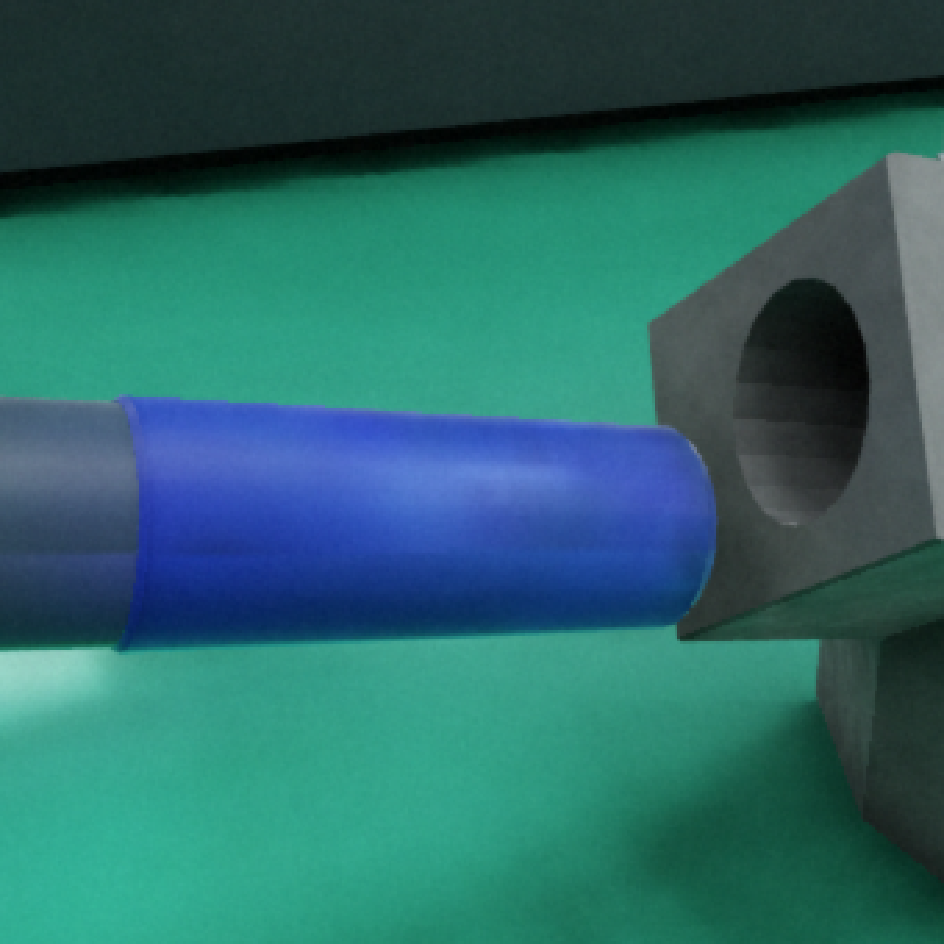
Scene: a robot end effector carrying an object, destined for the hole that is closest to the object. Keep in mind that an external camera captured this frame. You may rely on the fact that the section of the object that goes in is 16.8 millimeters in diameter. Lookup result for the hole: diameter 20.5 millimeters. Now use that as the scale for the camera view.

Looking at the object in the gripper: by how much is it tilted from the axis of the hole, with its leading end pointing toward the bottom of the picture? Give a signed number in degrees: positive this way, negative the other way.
-1
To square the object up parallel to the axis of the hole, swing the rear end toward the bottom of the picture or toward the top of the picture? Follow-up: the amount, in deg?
Up, 1°
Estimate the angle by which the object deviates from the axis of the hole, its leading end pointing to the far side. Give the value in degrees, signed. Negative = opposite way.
-1
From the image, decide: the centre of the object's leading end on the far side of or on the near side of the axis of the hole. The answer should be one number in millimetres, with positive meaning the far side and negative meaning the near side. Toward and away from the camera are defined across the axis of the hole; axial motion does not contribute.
+3
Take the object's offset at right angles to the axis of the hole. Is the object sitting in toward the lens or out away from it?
out
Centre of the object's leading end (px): [672, 526]
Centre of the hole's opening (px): [797, 401]
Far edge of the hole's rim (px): [733, 401]
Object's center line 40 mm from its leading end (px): [151, 524]
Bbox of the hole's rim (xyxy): [733, 278, 869, 524]
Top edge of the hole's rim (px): [804, 276]
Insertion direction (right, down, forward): [0.81, 0.04, 0.59]
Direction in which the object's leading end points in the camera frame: [0.82, 0.02, 0.58]
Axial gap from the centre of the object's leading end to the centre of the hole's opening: 9 mm
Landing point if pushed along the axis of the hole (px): [769, 529]
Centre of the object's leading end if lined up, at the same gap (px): [699, 393]
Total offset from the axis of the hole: 11 mm
